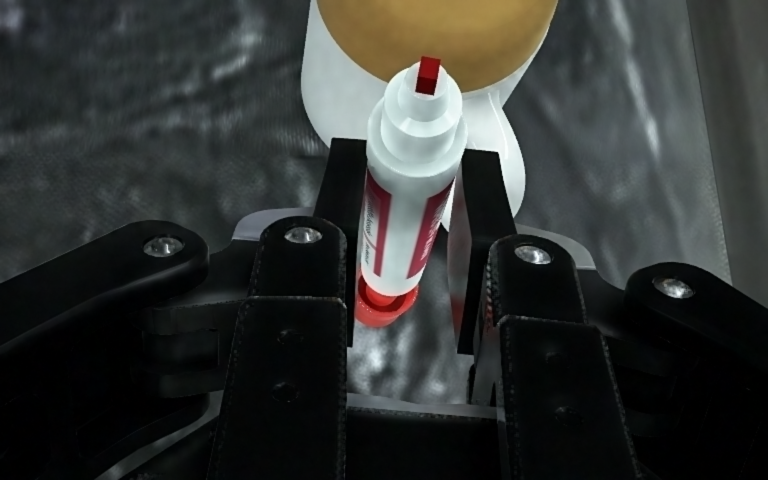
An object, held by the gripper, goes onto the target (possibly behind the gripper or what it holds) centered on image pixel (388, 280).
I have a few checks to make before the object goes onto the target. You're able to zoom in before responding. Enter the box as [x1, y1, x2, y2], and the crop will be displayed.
[340, 200, 450, 310]
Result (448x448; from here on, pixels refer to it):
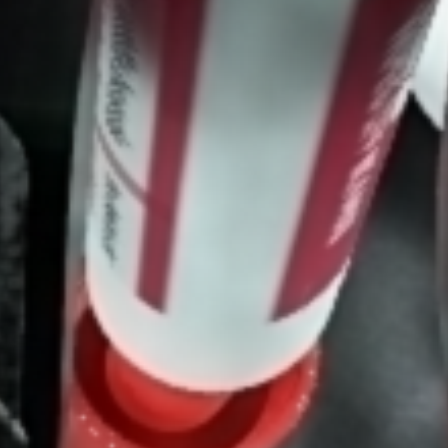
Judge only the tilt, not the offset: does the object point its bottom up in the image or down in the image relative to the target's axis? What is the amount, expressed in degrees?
0 deg
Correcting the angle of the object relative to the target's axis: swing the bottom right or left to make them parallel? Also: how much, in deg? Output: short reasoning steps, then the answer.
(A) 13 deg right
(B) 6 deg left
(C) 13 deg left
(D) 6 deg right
Bottom at (211, 271)
50 mm back along its center line: (255, 38)
If it were straight, that would be at (349, 47)
The difference has a component of 92.9 px left
At about 18.57 px/mm, that's 92.9 / 18.57 = 5.0 mm
Its tail end leans asin(5.0 / 50) = 6° that way, so its bottom points right
=> B
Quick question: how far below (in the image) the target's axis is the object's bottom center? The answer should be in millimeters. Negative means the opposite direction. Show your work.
Bottom at (211, 271), target at (196, 325)
Gap along the axis ≈ 1.8 mm
Pushed straight on, it lands at (207, 277)
Its miss has a component of 48.3 px up in the image
Scale that way ≈ 14.39 px/mm
Offset = 48.3 / 14.39 = 3.4 mm
=> -3.4
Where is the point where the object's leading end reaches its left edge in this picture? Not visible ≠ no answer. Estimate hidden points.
(85, 270)
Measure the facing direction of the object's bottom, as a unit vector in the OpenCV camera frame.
[-0.04, 0.28, 0.96]
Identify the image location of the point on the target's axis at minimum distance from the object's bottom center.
(200, 319)
